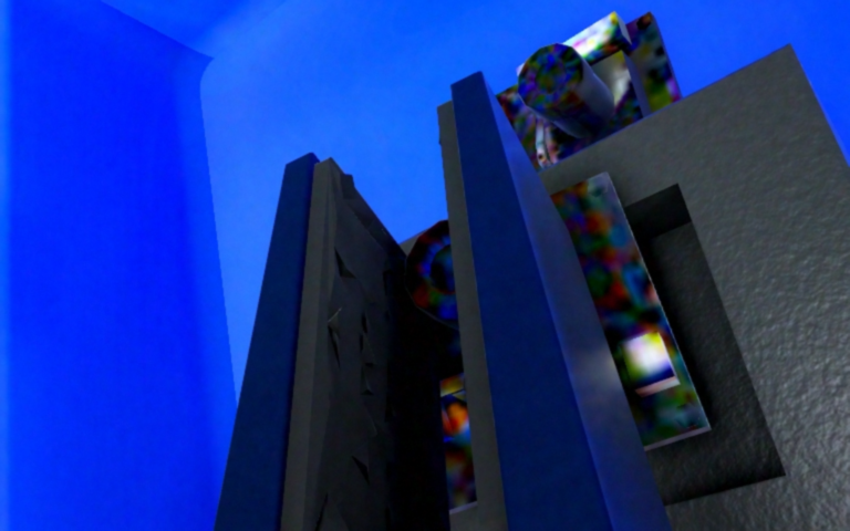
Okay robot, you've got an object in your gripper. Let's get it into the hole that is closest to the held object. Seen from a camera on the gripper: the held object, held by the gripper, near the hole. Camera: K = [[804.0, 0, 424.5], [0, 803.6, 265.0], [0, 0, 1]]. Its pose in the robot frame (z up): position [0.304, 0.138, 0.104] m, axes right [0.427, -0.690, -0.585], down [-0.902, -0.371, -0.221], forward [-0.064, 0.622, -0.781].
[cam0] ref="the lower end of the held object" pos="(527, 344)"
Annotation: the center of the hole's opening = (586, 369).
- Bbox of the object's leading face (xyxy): [384, 180, 711, 518]
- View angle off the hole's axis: 26°
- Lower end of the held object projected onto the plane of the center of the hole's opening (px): (545, 349)
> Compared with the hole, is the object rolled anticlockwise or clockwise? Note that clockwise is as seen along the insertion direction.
Anticlockwise
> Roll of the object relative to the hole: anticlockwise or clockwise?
Anticlockwise
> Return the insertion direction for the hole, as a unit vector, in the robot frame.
[0.00, 0.00, -1.00]
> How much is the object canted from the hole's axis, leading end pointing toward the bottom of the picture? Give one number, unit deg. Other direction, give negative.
9
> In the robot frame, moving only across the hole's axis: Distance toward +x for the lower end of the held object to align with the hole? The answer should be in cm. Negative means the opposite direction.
0.04
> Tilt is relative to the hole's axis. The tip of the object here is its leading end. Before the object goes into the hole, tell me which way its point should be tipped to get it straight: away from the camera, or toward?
Toward
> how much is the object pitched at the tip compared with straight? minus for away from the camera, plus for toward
-8°
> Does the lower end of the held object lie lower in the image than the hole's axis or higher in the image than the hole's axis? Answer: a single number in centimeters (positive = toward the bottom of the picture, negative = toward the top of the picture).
-0.11
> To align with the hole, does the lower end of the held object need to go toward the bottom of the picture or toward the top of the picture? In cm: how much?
Down, 0.11 cm
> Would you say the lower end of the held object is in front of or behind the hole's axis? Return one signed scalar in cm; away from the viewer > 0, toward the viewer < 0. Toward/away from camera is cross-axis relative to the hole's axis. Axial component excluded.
0.70
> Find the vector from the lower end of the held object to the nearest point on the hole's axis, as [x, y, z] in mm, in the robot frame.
[0.4, -7.0, 0.0]
